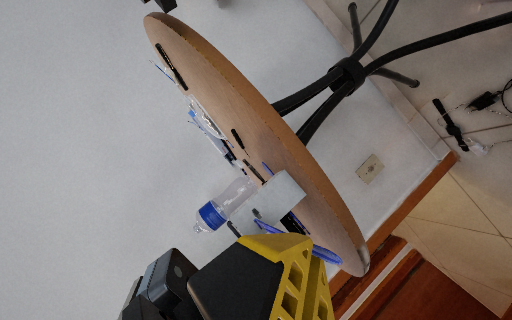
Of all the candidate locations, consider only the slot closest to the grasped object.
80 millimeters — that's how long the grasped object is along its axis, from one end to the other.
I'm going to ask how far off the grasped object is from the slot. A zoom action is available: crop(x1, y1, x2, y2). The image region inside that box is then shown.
crop(220, 180, 320, 280)
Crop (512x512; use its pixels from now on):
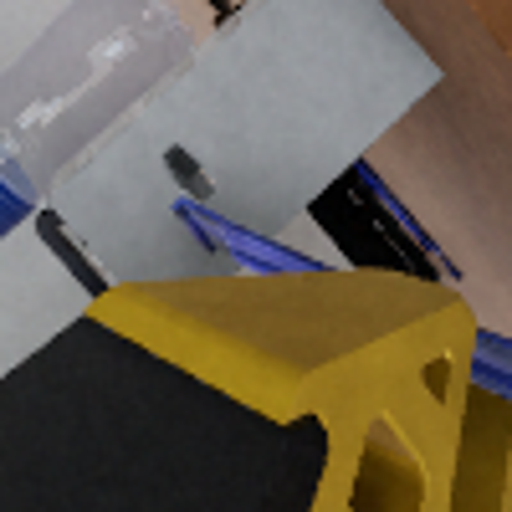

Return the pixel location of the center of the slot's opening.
[188, 173]

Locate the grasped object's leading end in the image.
[192, 223]

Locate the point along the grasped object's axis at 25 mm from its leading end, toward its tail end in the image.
[282, 265]

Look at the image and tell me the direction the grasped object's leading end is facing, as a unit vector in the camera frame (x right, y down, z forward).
[-0.52, 0.03, 0.85]

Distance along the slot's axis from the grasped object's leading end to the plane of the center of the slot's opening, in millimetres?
Can't tell exactly from nearly end-on: probably 22 to 44 mm. A side view would settle it.

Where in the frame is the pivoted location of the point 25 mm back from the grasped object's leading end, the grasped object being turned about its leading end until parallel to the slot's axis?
[207, 253]

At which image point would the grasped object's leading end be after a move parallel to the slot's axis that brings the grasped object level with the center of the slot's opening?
[179, 194]

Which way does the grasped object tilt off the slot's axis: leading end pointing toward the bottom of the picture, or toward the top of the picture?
up

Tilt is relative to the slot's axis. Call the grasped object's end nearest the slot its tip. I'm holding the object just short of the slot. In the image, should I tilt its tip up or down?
Down

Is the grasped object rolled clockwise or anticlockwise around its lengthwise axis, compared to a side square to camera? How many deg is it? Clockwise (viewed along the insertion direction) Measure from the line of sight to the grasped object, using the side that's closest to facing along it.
22 deg clockwise

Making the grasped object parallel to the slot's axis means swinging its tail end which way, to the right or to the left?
left

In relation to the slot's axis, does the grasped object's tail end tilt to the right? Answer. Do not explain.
yes

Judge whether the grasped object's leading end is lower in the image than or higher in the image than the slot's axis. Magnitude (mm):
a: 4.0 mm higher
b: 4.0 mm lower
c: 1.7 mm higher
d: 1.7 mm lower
b

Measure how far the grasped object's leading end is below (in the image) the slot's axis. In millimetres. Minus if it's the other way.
4.0
